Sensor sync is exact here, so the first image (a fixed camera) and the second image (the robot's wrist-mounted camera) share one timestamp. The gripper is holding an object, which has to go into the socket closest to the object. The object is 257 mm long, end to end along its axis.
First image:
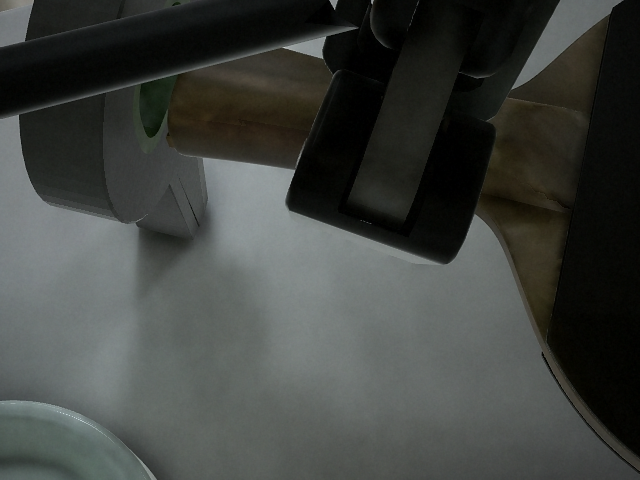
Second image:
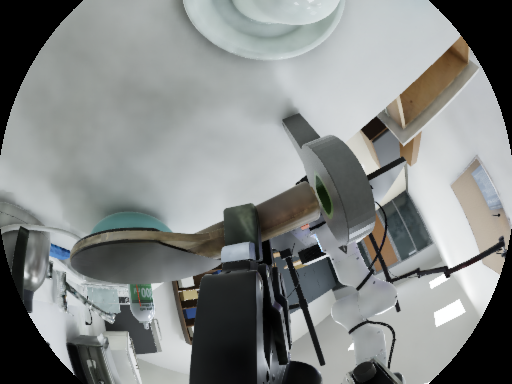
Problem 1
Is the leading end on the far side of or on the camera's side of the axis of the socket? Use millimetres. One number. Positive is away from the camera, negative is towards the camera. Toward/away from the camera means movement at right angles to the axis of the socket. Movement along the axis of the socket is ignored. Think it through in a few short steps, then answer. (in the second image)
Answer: The second image: leading end at (313, 199), socket at (322, 195)
The first image: leading end at (188, 88), socket at (164, 70)
Let g be the gap along the axis, d the offset away from the second image's camera, and s the offset downward in the second image
s ≈ -0.1 mm
In the second image it looks 7.3 mm out along the axis: 0.98 g + 0.2 d = 7.3
In the first image it looks 3.3 mm across the axis (down is positive): -0.6 d - 0.8 s = 3.3
Solving: g = 8.5 mm, d = -5.4 mm
So: -5.4

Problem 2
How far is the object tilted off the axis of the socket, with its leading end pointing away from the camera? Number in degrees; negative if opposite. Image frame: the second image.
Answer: 1

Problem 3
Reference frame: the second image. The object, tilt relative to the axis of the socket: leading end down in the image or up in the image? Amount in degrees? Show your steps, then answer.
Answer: Leading end at (313, 199)
50 mm back along its center line: (252, 227)
If it were straight, that would be at (251, 224)
The difference has a component of 2.1 px down in the image
At about 1.32 px/mm, that's 2.1 / 1.32 = 1.6 mm
Its rear end leans asin(1.6 / 50) = 2° that way, so its leading end points up in the image
So: 2 degrees up

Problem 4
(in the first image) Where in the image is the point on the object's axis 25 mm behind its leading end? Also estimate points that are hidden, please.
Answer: (280, 107)

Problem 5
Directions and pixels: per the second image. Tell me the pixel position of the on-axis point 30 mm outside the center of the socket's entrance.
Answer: (287, 211)

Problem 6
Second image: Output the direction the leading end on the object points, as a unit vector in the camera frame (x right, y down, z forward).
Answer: [0.91, -0.41, -0.10]

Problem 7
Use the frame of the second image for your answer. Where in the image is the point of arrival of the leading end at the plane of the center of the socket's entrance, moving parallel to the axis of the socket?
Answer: (324, 195)

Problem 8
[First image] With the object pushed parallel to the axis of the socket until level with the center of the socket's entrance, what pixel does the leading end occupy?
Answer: (157, 81)
